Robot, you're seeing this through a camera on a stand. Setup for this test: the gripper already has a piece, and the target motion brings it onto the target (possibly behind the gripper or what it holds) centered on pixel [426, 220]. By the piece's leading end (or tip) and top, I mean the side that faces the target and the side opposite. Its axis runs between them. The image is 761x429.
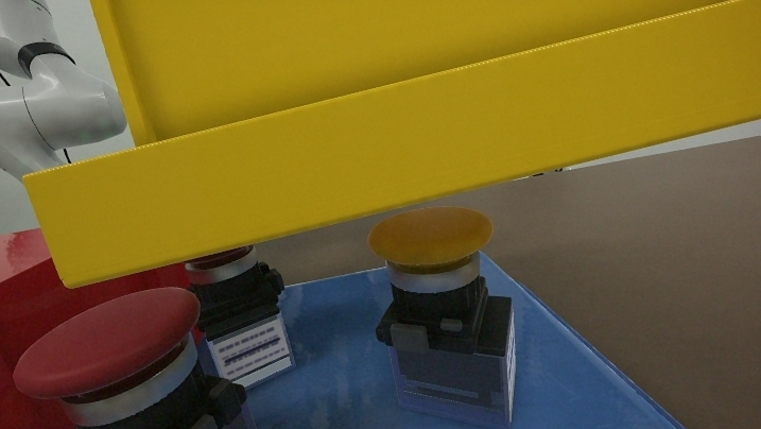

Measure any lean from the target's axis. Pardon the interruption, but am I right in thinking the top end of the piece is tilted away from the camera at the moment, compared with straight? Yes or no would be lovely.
Yes
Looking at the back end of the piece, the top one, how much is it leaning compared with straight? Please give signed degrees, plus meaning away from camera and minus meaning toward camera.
+8.6°
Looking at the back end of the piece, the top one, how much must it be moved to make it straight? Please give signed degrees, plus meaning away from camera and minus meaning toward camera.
-8.6°
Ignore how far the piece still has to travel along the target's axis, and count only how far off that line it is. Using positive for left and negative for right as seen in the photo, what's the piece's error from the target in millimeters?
+2 mm
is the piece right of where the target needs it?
no
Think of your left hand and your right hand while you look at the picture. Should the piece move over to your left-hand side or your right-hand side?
It should move over to the right-hand side.
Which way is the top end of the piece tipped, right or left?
It's tipped left.
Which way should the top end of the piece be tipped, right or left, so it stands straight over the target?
It should be tipped right.
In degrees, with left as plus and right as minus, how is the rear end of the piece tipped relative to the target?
+4.6°
